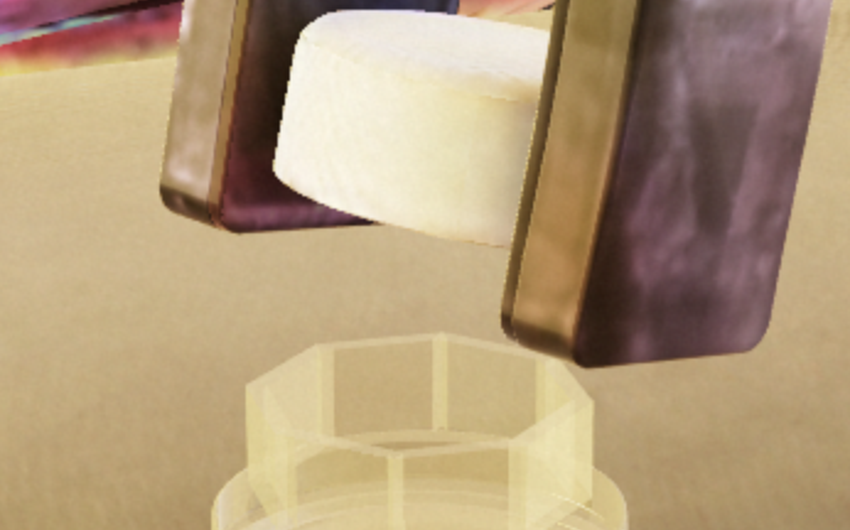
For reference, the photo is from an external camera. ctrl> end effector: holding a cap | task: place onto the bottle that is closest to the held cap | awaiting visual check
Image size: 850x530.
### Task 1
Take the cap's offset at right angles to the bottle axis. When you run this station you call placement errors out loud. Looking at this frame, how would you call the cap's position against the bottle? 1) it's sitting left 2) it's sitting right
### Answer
2
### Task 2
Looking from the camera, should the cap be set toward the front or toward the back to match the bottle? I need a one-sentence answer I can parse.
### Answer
It should be set toward the front.
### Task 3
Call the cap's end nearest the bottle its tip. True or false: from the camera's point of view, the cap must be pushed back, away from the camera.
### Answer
False
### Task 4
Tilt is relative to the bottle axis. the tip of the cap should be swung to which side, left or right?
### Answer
right
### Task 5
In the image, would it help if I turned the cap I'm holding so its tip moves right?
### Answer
Yes
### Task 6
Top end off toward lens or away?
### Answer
away
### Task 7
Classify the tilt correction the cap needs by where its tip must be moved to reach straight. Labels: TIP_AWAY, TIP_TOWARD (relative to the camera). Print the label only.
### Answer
TIP_AWAY
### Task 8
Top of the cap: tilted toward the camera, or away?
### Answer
Away
